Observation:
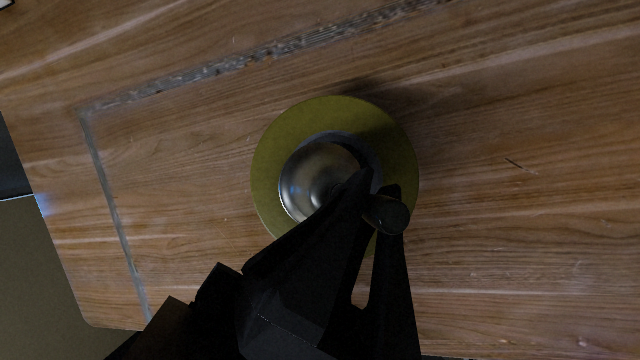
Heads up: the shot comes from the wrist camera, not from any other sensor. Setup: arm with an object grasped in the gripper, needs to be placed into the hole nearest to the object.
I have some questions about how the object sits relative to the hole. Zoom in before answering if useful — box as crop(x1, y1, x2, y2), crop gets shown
crop(160, 20, 420, 280)
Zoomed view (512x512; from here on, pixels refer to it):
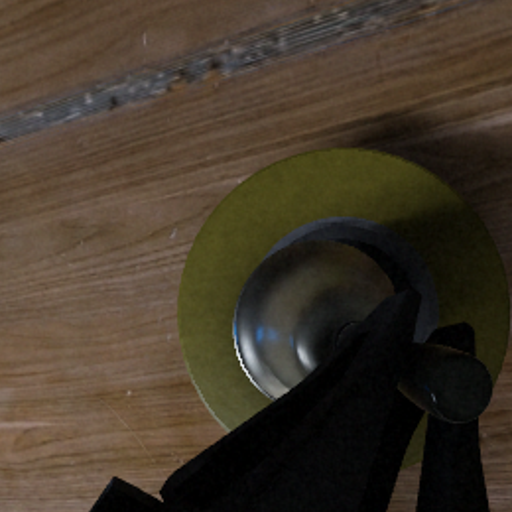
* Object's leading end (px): (320,326)
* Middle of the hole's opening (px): (342,311)
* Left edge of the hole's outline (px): (256,311)
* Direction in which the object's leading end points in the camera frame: [-0.20, -0.07, 0.98]
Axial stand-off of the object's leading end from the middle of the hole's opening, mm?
Can't tell exactly when looking along the axis: about 0 to 15 mm. A look from the side would settle it.
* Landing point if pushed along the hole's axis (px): (320,327)
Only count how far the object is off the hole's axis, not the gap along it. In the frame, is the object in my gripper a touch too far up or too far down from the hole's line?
down
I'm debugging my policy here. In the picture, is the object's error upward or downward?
Downward
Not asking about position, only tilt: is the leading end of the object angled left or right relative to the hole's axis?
Left
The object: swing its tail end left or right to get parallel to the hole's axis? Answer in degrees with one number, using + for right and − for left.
-13
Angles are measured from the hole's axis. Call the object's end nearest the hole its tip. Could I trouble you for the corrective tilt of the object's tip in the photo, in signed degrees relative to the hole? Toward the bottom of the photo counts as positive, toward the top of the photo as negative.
+6°
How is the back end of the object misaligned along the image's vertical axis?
Tilted down
